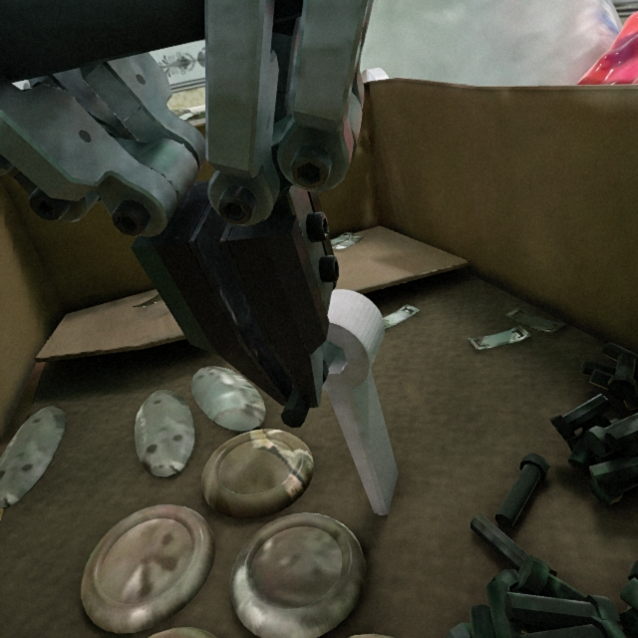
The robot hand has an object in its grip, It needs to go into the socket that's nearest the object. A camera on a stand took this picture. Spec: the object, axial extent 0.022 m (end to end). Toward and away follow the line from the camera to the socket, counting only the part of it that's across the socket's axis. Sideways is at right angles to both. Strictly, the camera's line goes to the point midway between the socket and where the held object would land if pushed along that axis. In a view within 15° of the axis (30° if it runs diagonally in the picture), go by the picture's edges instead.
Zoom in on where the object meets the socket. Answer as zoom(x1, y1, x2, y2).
zoom(240, 300, 380, 440)
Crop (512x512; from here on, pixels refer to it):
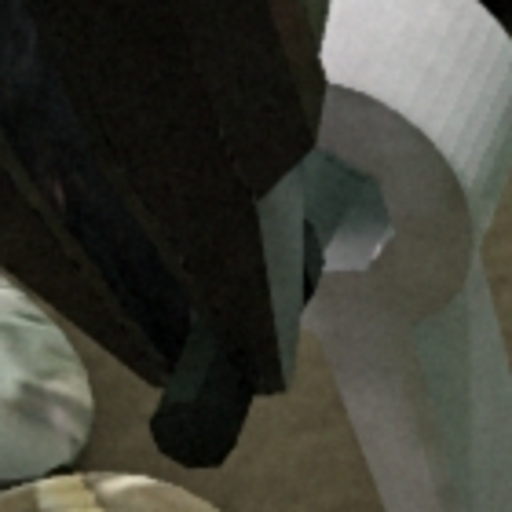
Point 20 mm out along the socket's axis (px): [232, 372]
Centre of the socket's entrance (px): [320, 212]
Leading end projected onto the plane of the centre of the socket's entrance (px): [296, 198]
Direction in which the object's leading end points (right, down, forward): [0.22, -0.49, 0.85]
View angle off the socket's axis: 40°
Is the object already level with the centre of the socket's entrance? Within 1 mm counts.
No
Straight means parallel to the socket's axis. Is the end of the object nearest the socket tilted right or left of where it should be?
left
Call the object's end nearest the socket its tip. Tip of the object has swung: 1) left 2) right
1
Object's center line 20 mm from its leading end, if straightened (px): [167, 421]
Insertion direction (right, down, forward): [0.32, -0.50, 0.81]
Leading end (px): [266, 249]
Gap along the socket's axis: 7.0 mm
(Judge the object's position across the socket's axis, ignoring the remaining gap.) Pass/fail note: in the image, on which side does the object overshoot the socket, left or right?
Left
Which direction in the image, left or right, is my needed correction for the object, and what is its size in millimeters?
Right, 2.2 mm
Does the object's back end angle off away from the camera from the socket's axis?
No
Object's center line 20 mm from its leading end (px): [197, 420]
